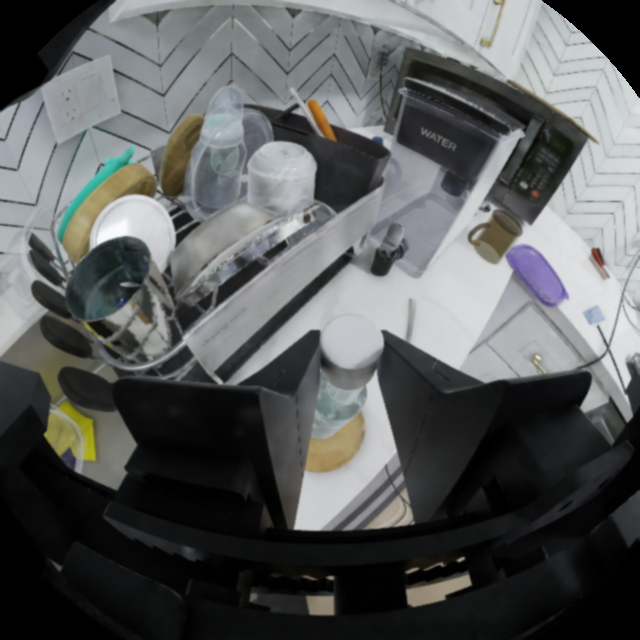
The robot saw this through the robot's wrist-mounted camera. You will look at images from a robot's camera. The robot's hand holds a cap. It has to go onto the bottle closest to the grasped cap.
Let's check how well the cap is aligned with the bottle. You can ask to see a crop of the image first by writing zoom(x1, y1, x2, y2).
zoom(280, 310, 390, 420)
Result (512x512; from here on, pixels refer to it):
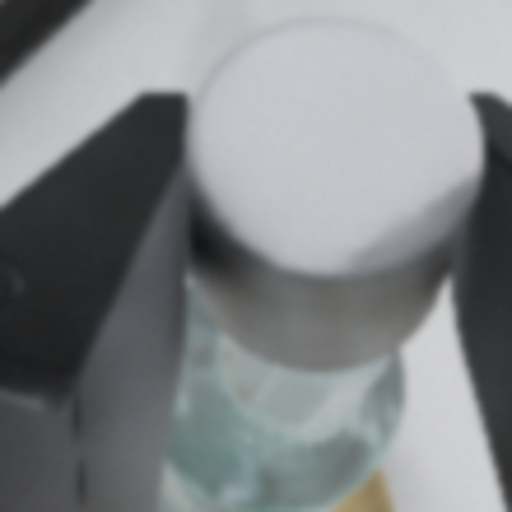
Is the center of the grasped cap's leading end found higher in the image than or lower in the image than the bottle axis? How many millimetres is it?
Lower, 5.7 mm
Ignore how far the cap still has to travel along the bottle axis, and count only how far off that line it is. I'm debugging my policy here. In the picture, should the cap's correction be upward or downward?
Upward
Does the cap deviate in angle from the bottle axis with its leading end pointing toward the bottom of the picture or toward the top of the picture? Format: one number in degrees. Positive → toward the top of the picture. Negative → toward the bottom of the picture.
-2
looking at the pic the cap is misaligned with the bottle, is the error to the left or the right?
to the left
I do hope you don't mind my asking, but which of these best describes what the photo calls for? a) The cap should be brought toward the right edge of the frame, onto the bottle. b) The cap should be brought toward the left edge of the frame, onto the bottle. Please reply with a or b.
a
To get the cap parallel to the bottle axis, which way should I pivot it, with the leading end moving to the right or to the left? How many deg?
Left, 9°
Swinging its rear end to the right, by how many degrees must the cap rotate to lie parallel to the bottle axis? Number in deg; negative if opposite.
9
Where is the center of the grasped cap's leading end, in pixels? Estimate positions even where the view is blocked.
(318, 250)
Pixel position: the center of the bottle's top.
(329, 317)
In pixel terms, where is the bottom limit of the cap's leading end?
(323, 373)
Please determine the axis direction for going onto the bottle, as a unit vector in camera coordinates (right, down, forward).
[-0.12, 0.52, 0.85]
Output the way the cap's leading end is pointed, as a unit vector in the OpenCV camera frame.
[0.03, 0.54, 0.84]
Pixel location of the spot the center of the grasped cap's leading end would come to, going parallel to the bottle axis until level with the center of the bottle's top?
(252, 362)
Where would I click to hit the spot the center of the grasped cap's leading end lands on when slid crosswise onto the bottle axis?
(412, 196)
